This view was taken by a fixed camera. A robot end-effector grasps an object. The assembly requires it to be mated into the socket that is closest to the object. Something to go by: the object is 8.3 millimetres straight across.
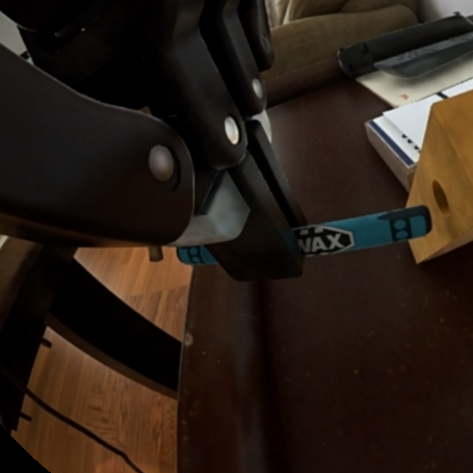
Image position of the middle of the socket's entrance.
(440, 198)
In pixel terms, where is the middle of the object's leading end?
(431, 217)
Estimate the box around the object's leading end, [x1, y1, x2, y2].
[427, 203, 434, 232]
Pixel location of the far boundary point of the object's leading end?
(429, 218)
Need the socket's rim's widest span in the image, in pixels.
39 px
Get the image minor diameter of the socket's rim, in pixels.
11 px
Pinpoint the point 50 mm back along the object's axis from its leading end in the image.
(251, 247)
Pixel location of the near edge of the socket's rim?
(445, 195)
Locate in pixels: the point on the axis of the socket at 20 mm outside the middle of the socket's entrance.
(366, 226)
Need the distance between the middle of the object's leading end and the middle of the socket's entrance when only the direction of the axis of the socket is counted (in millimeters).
3.6 mm
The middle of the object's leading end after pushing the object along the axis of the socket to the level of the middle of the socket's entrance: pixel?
(443, 212)
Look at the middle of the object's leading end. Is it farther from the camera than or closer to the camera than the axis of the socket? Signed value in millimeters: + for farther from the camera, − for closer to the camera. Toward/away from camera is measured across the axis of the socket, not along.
1.7
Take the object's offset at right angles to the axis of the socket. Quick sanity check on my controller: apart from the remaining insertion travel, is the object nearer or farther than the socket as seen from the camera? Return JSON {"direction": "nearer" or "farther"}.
{"direction": "farther"}
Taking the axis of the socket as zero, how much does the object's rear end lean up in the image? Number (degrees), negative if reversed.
9
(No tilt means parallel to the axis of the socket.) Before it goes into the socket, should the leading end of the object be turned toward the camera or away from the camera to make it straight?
away
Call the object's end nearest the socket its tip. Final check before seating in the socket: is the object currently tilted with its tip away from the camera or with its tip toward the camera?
It is tilted with its tip 6° toward the camera.
